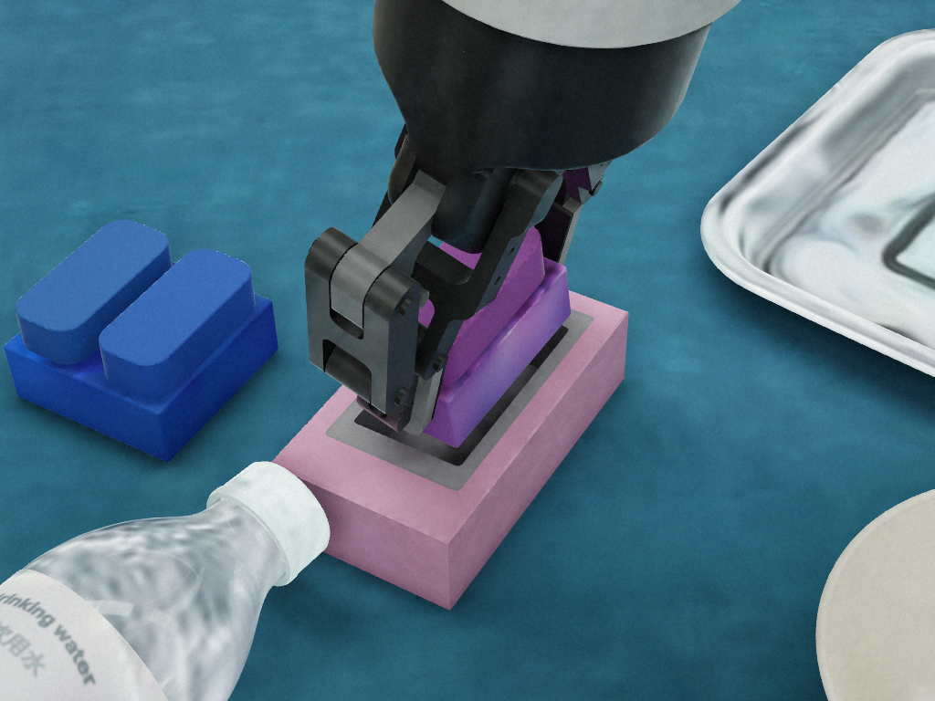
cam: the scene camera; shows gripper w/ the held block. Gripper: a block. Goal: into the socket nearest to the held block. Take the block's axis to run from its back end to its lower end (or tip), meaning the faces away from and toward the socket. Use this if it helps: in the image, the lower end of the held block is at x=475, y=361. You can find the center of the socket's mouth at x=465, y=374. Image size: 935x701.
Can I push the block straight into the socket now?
No. Tilt the block's back end 6 degrees right and 4 degrees farther from the camera, pivoting on its lower end. Roll it 5 degrees counterclockwise, as seen from its back end. Shift the block 0.3 cm left. Then guide it straight in.
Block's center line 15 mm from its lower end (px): x=469, y=327
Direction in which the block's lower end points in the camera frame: [0.11, 0.68, 0.73]
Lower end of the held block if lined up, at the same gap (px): x=464, y=362
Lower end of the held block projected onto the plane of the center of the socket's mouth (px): x=475, y=373
